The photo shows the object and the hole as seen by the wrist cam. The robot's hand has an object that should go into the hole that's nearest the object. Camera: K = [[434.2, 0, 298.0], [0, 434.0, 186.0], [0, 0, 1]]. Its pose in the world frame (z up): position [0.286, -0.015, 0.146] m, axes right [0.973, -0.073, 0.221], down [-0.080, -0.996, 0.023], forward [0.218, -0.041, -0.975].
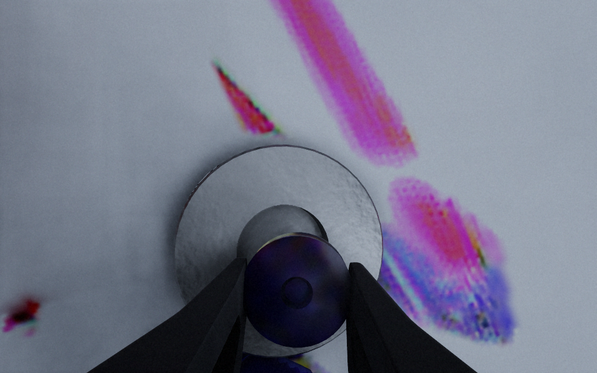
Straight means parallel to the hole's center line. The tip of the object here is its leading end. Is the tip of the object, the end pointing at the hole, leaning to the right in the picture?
Yes

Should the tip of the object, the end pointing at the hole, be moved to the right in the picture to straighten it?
No

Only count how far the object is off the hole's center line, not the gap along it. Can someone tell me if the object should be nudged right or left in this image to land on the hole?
It should be nudged left.

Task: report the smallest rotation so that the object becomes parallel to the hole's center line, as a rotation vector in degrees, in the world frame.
[2, 14, 0]

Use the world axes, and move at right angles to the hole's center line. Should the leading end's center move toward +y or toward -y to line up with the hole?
+y

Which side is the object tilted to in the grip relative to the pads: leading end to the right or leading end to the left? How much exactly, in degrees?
Right, 1°

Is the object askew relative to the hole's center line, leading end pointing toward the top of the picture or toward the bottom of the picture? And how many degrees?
Down, 1°

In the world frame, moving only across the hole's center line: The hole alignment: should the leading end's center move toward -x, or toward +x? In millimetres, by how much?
-x, 0.9 mm

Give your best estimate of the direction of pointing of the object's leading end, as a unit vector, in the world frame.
[0.24, -0.04, -0.97]

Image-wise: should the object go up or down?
Up

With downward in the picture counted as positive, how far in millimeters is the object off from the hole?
+6.2 mm

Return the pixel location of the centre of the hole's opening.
(284, 251)

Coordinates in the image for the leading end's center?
(297, 282)

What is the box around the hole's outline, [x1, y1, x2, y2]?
[236, 204, 329, 298]

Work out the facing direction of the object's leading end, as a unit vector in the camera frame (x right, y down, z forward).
[0.02, 0.00, 1.00]

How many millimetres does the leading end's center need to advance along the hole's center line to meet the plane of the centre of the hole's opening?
Can't tell exactly when looking along the axis: roughly 9 to 24 mm. A side view would help.

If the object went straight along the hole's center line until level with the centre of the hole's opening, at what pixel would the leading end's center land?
(288, 272)
